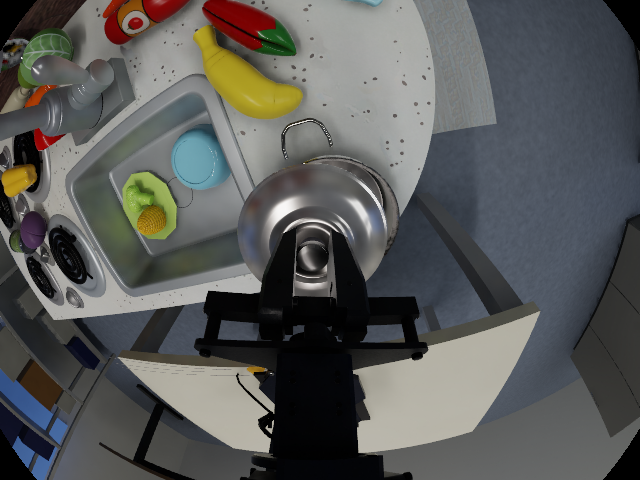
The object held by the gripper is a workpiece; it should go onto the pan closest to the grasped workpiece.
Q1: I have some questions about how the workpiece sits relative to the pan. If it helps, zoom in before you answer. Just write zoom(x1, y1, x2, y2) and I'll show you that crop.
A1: zoom(210, 0, 480, 270)
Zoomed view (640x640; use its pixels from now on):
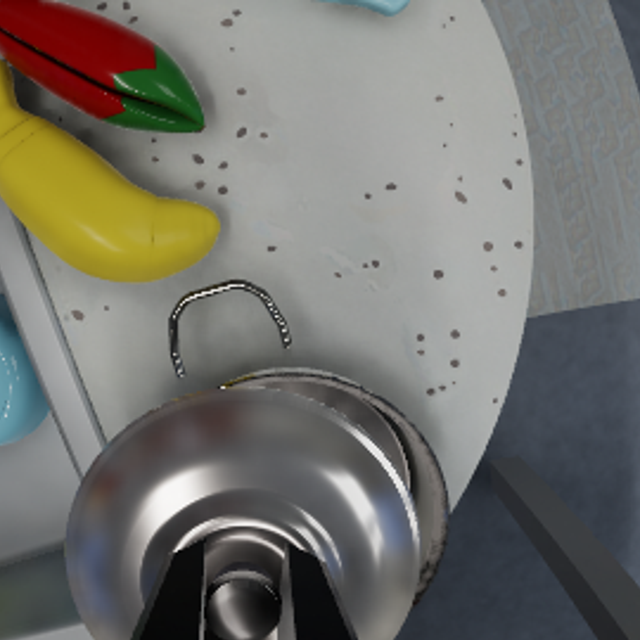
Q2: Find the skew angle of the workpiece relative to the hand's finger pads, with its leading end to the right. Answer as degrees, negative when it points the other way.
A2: 1
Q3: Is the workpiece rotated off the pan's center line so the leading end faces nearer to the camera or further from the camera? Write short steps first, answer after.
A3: Leading end at (243, 568)
20 mm back along its center line: (242, 603)
If it were straight, that would be at (236, 608)
The difference has a component of 5.3 px nearer to the camera
At about 3.46 px/mm, that's 5.3 / 3.46 = 1.5 mm
Its tail end leans asin(1.5 / 20) = 4° that way, so its leading end points further from the camera
So: Further
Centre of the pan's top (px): (290, 532)
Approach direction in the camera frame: [0.05, -0.49, 0.87]
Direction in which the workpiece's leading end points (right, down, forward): [-0.02, -0.43, 0.90]
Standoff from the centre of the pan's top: 23.0 mm
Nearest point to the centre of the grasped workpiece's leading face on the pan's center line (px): (289, 569)
